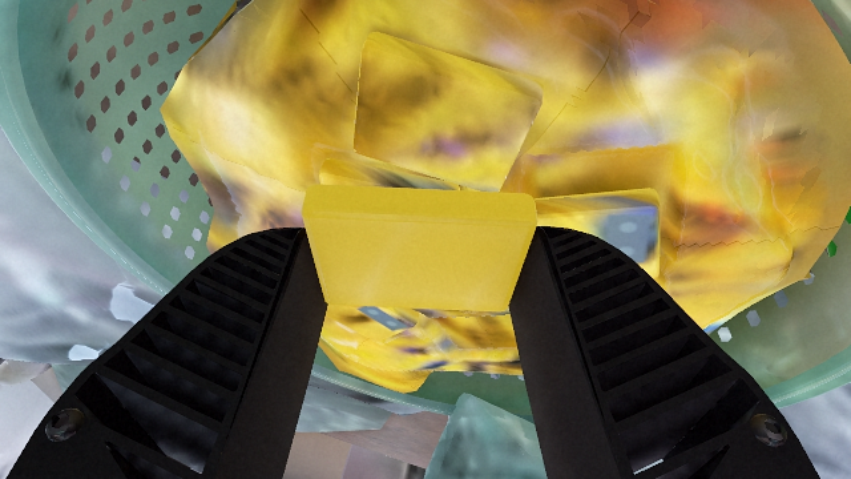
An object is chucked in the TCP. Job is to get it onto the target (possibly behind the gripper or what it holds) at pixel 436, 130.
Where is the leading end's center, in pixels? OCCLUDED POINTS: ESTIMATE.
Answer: [418, 241]

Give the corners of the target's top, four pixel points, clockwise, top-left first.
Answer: [359, 43], [545, 100], [497, 198], [350, 154]

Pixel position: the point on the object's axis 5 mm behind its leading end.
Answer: [417, 261]

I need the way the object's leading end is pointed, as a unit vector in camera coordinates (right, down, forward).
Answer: [0.03, -0.80, 0.61]

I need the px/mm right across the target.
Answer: 4.3

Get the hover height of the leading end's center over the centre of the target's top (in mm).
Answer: 30.4 mm

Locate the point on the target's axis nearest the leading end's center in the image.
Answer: [405, 229]

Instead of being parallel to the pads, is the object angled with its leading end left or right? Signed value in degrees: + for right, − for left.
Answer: 1.4

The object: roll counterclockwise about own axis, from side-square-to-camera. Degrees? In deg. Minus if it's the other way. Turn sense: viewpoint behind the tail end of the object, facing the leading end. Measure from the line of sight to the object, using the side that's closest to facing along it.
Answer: 0.2

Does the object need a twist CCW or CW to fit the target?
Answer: It needs a 9.1° twist CW.

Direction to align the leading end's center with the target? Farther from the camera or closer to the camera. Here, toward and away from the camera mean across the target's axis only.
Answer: Closer

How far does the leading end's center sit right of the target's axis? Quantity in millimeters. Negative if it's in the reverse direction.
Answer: 3.3

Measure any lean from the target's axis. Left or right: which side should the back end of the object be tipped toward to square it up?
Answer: Left

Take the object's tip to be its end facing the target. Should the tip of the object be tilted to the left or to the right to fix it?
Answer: The tip should be tilted to the right.
